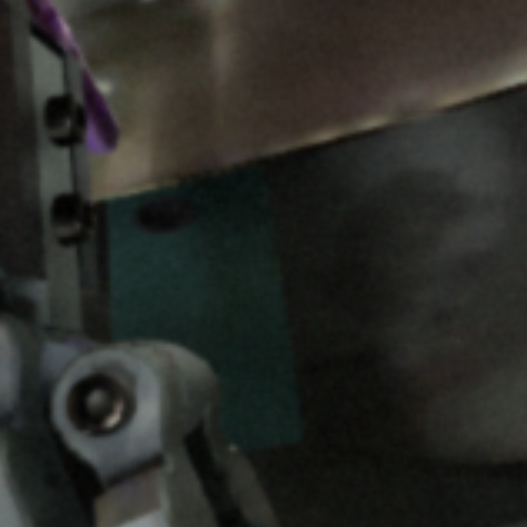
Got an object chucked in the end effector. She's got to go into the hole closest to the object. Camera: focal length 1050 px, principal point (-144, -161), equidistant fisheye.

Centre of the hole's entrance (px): (164, 214)
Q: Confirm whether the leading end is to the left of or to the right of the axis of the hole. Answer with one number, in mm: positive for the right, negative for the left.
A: -6.4
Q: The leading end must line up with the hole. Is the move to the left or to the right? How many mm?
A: Right, 6.4 mm
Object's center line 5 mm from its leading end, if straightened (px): (99, 132)
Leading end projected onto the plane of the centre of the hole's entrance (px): (131, 221)
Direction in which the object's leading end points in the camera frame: [0.47, 0.68, 0.56]
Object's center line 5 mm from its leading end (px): (97, 136)
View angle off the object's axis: 34.1 degrees
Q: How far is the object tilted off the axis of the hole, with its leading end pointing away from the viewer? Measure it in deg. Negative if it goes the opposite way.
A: 6.9
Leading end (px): (105, 149)
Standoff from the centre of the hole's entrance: 23.4 mm
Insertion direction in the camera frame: [0.37, 0.79, 0.48]
